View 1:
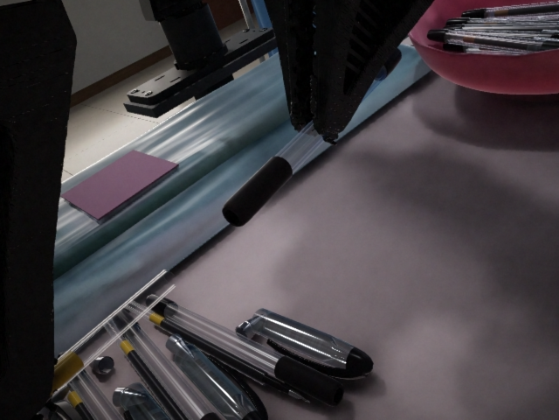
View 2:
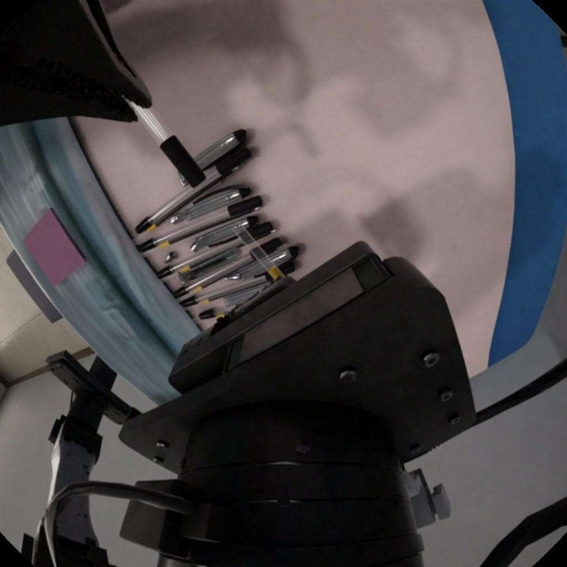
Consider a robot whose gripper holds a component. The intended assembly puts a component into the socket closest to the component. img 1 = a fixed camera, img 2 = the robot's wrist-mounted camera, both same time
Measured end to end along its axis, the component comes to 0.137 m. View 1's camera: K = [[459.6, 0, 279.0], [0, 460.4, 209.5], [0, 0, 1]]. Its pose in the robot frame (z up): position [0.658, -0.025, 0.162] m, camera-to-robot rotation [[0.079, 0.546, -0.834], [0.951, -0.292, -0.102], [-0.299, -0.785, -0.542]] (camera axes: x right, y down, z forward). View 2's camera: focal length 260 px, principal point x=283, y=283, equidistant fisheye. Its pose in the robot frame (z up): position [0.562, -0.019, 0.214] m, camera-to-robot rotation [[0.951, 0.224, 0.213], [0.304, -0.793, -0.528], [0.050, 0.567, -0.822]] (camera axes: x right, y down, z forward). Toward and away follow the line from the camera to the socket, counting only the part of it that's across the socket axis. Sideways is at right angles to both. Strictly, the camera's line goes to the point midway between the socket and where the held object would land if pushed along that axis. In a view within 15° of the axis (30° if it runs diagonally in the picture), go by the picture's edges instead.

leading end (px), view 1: x=170, y=278
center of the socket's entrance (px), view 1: x=232, y=216
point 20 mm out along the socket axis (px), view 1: x=191, y=261
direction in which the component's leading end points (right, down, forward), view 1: [0.53, -0.49, 0.69]
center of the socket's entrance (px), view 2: x=199, y=183
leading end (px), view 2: x=235, y=225
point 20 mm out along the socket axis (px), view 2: x=223, y=212
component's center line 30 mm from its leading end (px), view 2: x=270, y=267
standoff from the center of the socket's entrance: 28.9 mm
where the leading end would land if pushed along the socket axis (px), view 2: x=200, y=183
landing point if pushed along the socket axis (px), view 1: x=231, y=210
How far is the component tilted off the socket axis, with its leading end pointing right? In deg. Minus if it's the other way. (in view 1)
+6
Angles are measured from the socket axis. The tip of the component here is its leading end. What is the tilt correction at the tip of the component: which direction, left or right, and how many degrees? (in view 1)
Left, 6°
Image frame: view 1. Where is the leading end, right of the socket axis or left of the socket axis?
left
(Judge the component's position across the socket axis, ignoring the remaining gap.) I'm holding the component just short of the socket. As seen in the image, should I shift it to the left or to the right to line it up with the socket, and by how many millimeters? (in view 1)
To the right, 1.5 mm
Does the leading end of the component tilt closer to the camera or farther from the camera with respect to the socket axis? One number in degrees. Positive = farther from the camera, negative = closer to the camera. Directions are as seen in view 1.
+10
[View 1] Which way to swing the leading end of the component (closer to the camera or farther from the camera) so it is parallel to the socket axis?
closer
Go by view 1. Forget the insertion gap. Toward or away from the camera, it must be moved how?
Away from the camera
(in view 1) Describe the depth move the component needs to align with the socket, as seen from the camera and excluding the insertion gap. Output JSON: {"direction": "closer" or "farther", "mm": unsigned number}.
{"direction": "farther", "mm": 2.8}
